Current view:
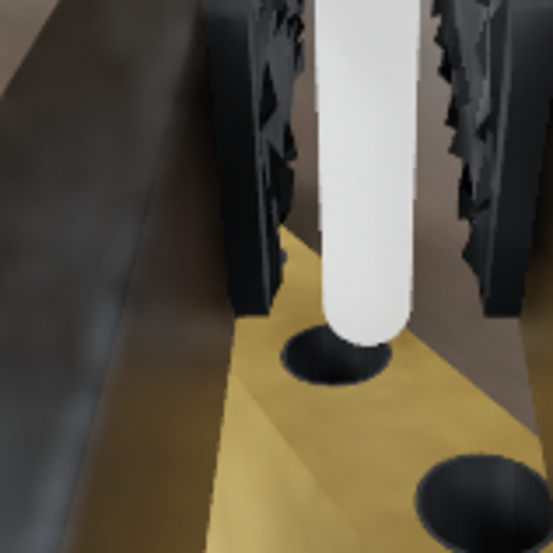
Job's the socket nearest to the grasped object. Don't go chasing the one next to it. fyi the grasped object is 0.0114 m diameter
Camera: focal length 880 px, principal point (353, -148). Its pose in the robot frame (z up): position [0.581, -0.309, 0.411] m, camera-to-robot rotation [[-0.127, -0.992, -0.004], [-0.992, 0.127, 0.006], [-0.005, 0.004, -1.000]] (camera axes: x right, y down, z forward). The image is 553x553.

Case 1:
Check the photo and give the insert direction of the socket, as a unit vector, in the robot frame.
[-0.99, 0.11, 0.00]

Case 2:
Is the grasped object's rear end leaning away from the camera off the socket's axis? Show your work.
If it were straight, the grasped object would be seen about 62° from end-on
It's seen about 37° from end-on
Its rear end leans 62 - 37 = 25° toward the camera, so its leading end points away from the camera
Final answer: no

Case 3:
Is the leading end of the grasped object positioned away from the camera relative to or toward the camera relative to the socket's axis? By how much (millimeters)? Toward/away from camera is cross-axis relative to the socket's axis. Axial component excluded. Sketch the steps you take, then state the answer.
Leading end at (367, 308), socket at (336, 352)
Gap along the axis ≈ 4.5 mm
Pushed straight in, it lands at (367, 342)
Its miss has a component of 9.2 px away from the camera
Scale that way ≈ 4.32 px/mm
Offset = 9.2 / 4.32 = 2.1 mm
Final answer: 2.1 mm away

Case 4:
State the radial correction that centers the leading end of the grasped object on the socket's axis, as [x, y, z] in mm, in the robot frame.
[0.5, 4.1, 2.2]

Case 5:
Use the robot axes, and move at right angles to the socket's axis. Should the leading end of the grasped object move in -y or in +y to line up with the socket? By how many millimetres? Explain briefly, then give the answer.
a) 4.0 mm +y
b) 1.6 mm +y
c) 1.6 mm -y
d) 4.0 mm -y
Move right ≈ -4.1 mm, along [-0.11, -0.99, -0.02]
Move away from the camera ≈ -2.1 mm, along [0.00, 0.02, -1.00]
y: -4.1 × -0.99 + -2.1 × 0.02 = 4.0 mm
Final answer: a

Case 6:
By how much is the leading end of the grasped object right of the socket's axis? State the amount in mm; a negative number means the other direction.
+4.1
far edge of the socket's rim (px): (336, 325)
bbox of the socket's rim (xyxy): [285, 325, 387, 383]
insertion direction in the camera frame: [0.02, 1.00, 0.00]
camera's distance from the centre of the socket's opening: 13.1 cm
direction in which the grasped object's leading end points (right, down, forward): [0.01, 0.90, 0.43]
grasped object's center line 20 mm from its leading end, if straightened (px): (364, 157)
